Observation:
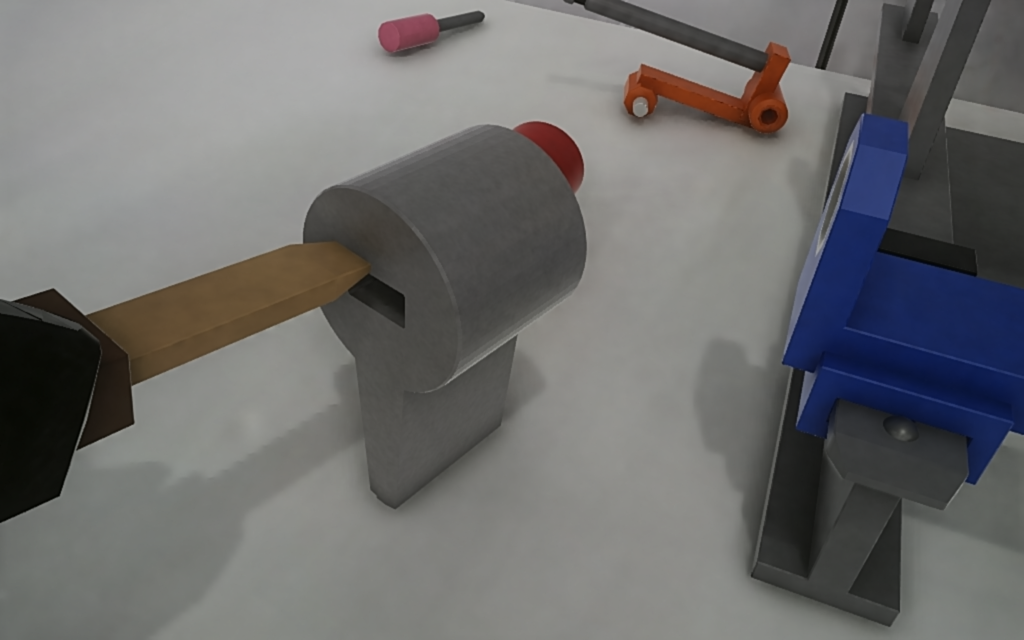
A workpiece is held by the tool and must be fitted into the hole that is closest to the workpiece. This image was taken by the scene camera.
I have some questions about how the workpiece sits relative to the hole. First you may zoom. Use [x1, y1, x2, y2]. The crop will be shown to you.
[110, 50, 500, 440]
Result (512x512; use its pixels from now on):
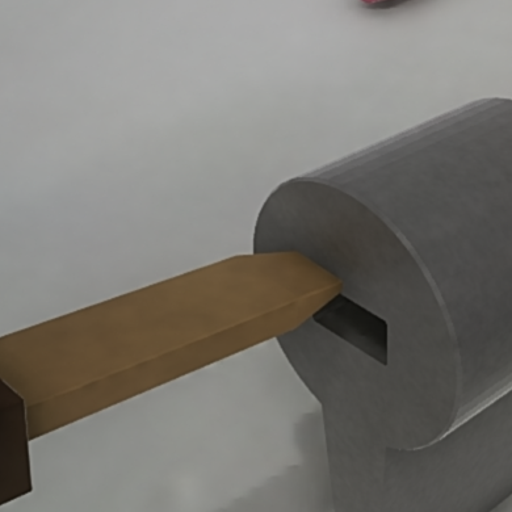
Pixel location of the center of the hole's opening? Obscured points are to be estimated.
(348, 321)
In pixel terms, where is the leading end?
(319, 270)
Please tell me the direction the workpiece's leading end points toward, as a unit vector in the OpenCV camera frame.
[0.62, -0.34, 0.70]
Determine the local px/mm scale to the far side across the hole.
4.0
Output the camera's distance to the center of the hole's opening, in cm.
15.0 cm
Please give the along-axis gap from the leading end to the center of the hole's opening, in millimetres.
2 mm
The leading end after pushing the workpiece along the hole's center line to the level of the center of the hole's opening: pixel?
(332, 264)
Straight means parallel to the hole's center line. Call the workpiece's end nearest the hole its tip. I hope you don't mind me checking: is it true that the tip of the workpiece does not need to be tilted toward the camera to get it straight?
No
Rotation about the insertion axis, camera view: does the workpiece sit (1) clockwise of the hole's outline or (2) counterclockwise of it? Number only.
1
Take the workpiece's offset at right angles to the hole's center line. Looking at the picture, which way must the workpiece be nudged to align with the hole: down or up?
Down
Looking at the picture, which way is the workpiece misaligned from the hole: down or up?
Up
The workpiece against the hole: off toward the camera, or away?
toward the camera
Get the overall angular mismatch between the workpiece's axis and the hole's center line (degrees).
7°
